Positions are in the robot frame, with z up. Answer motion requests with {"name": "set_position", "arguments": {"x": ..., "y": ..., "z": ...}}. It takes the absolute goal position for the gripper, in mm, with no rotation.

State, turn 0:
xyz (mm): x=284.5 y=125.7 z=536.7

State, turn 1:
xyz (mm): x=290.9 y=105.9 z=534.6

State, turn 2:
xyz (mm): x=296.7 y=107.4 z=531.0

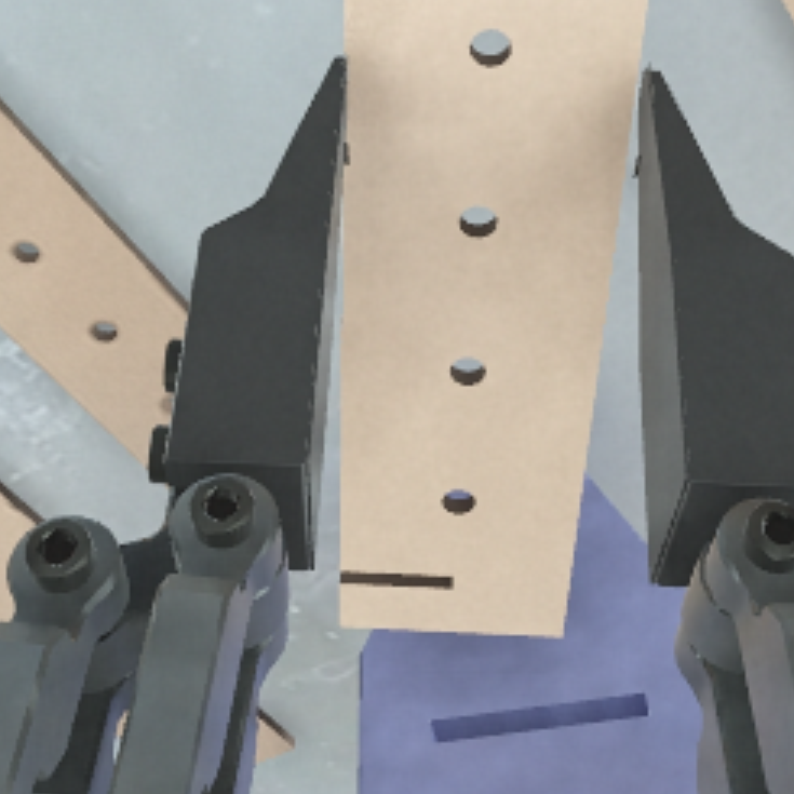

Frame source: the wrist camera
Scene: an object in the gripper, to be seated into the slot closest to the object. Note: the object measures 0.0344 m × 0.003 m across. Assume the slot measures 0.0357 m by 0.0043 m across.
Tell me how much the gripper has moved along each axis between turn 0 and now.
x=12.2 y=-18.3 z=-5.7
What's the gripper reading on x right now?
296.7
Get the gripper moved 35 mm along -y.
{"name": "set_position", "arguments": {"x": 296.7, "y": 72.4, "z": 531.0}}
